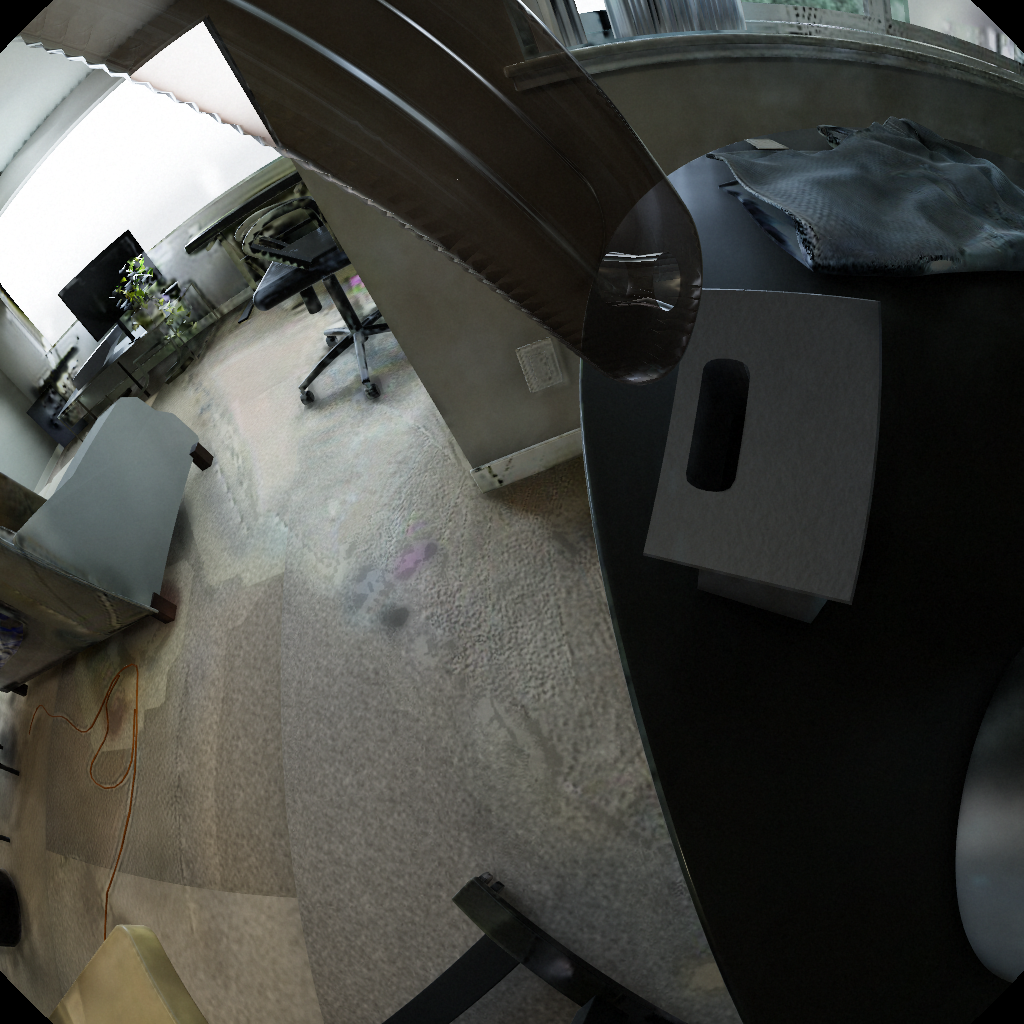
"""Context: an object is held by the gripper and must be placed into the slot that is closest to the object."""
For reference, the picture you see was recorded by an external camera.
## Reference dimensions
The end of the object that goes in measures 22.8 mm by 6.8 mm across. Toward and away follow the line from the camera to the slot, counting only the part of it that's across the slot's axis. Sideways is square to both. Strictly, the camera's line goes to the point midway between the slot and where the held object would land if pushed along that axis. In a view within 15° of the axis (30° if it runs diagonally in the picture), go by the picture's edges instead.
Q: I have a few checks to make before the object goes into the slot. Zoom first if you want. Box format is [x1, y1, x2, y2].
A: [380, 60, 1000, 680]
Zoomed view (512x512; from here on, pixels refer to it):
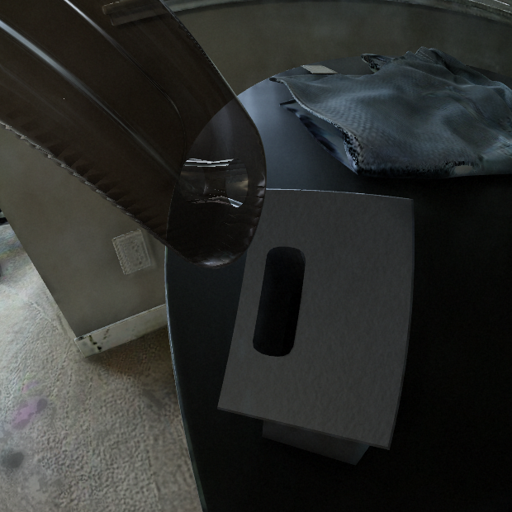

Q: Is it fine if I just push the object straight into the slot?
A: Not yet. Swing the object's tail end 4° to the right and 3° nearer to the camera, pivoting on its leading end. Roll it 7° anticlockwise, as seen from its tail end. Move the object 2.0 mm to the left and 2.1 mm nearer to the camera. Then guide it straight in.
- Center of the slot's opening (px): (280, 299)
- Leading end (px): (244, 217)
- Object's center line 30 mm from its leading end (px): (119, 79)
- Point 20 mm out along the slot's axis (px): (259, 264)
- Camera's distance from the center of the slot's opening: 8.8 cm
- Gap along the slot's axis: 31.8 mm
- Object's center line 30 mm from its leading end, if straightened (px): (142, 73)
